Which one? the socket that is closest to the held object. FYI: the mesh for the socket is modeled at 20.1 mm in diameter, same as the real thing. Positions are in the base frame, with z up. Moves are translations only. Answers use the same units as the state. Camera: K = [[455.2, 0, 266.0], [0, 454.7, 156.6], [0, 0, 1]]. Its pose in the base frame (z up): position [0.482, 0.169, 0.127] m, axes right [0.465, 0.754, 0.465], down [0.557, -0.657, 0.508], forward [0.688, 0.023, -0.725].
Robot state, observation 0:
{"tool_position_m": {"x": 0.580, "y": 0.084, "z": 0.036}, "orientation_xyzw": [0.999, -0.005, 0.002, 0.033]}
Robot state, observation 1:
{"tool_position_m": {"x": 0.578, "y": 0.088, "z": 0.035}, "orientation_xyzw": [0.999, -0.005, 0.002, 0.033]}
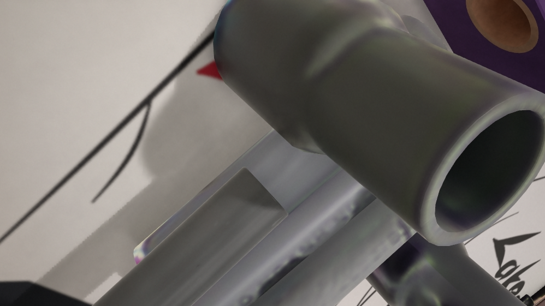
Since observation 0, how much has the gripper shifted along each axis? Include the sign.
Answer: {"x": -0.002, "y": 0.004, "z": -0.001}
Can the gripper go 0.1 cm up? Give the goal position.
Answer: {"x": 0.578, "y": 0.088, "z": 0.036}
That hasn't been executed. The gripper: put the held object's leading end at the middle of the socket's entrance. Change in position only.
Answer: {"x": 0.003, "y": 0.083, "z": 0.007}
